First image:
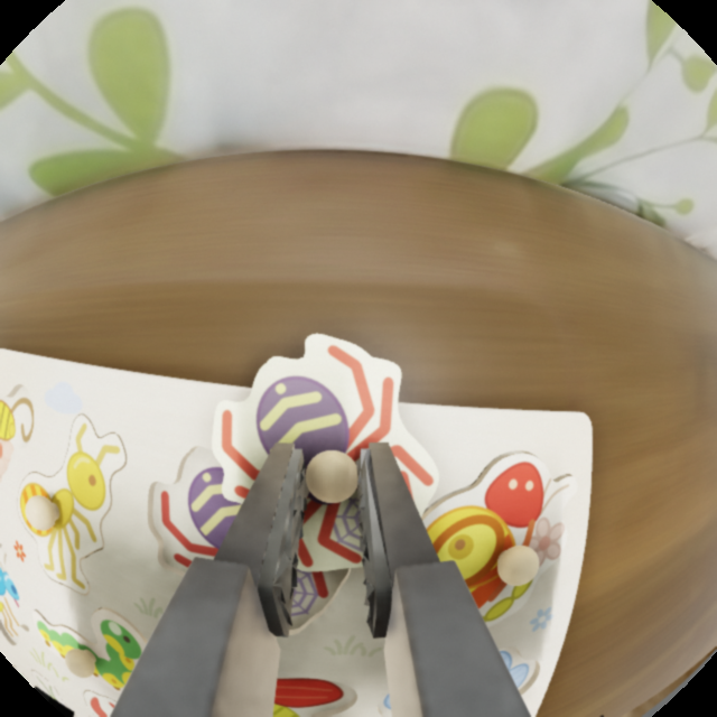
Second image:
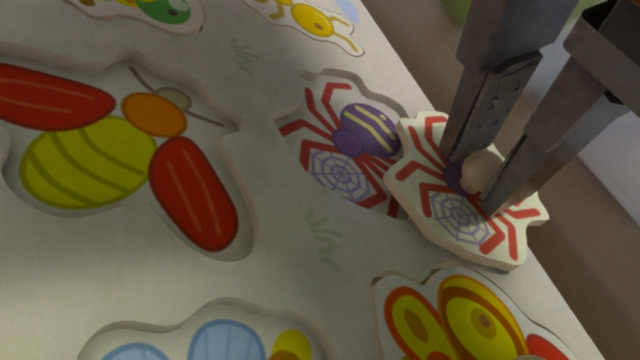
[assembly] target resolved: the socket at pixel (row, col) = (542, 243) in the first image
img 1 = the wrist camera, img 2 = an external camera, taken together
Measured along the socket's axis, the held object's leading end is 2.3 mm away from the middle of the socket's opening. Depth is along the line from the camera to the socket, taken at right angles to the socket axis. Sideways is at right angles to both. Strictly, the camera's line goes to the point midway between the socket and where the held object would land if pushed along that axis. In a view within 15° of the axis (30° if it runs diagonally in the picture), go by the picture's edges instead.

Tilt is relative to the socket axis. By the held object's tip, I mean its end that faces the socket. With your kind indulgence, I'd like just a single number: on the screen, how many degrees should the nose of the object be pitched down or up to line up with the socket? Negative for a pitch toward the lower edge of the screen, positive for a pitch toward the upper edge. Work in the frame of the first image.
-3°
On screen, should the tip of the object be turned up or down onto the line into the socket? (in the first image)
down
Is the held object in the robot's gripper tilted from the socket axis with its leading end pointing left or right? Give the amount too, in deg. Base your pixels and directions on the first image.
1° right
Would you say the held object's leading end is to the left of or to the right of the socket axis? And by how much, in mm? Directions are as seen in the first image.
23.7 mm right
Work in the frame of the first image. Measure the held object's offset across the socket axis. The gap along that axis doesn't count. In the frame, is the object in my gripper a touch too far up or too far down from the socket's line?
up
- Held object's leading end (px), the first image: (326, 456)
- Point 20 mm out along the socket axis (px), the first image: (220, 565)
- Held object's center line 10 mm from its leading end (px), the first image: (324, 460)
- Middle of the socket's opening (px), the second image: (369, 137)
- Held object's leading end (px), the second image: (465, 186)
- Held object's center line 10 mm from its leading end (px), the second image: (485, 167)
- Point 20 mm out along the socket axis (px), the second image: (407, 90)
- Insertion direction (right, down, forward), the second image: [-0.47, 0.61, 0.64]
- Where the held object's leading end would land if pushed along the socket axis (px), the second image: (460, 190)
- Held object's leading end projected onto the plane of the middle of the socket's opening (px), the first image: (326, 456)
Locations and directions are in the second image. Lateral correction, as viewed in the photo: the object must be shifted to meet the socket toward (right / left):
Left
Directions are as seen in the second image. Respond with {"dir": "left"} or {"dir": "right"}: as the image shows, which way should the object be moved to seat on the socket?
{"dir": "left"}
